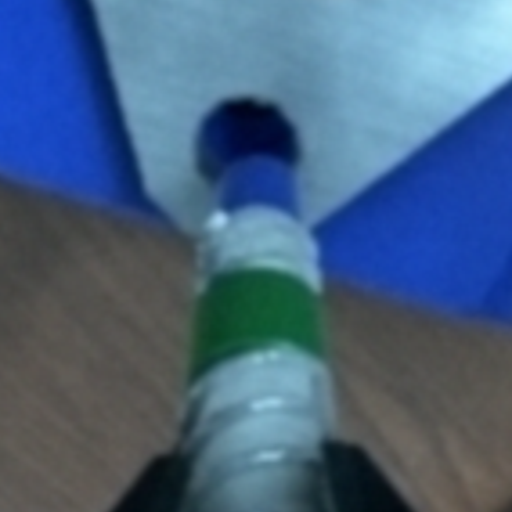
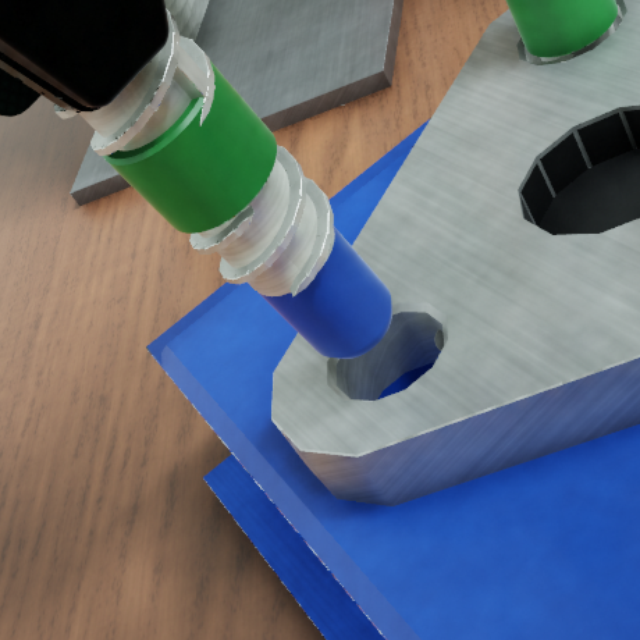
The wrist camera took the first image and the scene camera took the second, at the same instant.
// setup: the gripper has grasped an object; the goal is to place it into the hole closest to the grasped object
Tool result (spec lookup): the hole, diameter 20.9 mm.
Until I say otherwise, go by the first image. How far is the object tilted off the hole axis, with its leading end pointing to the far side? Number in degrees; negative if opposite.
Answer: -9
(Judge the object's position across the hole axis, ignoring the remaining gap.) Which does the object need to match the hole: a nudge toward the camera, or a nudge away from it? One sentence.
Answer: It needs a nudge toward the camera.
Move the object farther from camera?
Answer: No
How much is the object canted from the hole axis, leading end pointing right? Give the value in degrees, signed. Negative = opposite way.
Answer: -1
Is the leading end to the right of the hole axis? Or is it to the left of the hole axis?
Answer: right
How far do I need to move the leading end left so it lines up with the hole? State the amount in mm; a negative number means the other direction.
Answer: 2.7
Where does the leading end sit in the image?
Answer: [258, 182]
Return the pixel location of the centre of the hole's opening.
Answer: [246, 149]
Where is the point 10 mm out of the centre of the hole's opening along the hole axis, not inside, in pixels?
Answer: [245, 166]
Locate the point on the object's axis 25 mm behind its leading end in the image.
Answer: [258, 260]
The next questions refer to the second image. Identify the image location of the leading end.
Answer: [359, 327]
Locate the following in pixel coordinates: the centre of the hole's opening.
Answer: [385, 350]
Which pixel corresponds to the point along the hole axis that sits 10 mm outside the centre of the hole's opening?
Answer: [360, 311]
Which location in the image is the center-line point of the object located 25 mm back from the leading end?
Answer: [275, 237]
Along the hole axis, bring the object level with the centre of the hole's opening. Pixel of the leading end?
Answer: [385, 367]
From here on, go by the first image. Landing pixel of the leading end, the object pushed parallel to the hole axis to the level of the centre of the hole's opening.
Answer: [259, 164]
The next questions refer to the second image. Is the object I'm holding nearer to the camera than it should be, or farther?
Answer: It's nearer than it should be.
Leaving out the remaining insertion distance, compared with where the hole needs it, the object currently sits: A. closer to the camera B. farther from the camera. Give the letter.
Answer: A
